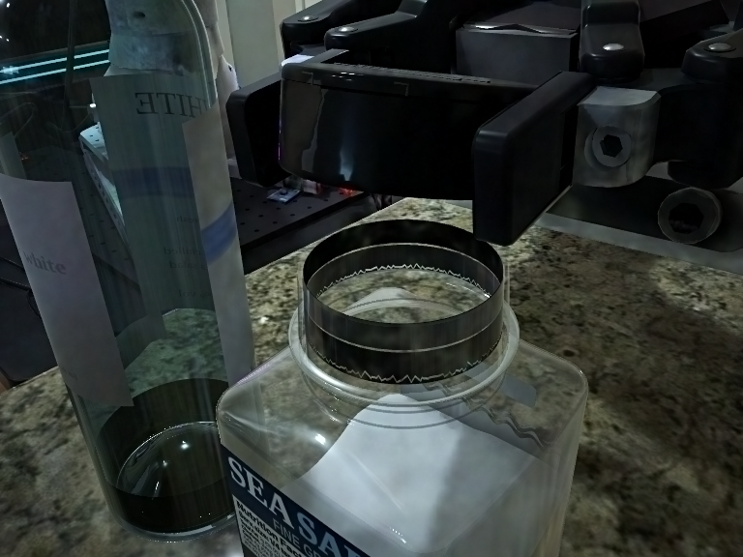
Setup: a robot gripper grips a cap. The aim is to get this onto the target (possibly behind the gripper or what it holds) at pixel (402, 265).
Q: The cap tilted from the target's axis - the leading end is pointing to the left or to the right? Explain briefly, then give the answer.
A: Leading end at (404,172)
20 mm back along its center line: (414,76)
If it were straight, that would be at (404,79)
The difference has a component of 10.8 px to the right
At about 4.91 px/mm, that's 10.8 / 4.91 = 2.2 mm
Its top leans asin(2.2 / 20) = 6° that way, so its leading end points to the left
Final answer: left

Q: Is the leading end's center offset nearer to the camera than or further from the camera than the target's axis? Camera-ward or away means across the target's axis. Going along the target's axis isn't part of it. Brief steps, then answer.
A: Leading end at (404,172), target at (402,265)
Gap along the axis ≈ 21.9 mm
Pushed straight on, it lands at (405,259)
Its miss has a component of 5.3 px further from the camera
Scale that way ≈ 2.21 px/mm
Offset = 5.3 / 2.21 = 2.4 mm
Final answer: further

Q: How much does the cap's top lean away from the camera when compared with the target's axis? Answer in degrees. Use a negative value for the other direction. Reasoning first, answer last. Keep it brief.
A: If it were straight, the cap would be seen about 67° from end-on
It's seen about 81° from end-on
Its top leans 81 - 67 = 14° further from the camera, so its leading end points nearer to the camera
Final answer: 14
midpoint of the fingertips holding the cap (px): (340,177)
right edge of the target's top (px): (509,264)
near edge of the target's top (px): (402,328)
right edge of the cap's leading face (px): (530,184)
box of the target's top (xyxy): [296, 217, 509, 326]
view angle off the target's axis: 59°
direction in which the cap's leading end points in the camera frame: [-0.09, 0.94, 0.32]
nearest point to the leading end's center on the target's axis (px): (401,176)
